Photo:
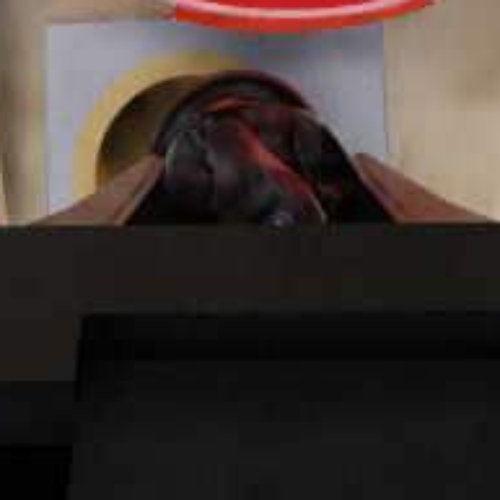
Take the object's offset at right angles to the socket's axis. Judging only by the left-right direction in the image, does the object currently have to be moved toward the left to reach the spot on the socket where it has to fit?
Yes
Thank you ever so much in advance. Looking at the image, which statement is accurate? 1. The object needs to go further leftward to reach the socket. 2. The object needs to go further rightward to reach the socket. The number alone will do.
1
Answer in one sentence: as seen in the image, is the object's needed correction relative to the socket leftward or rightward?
Its needed correction is leftward.
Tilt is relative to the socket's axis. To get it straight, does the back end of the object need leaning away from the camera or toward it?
Away from the camera
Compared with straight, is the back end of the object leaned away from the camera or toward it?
Toward the camera
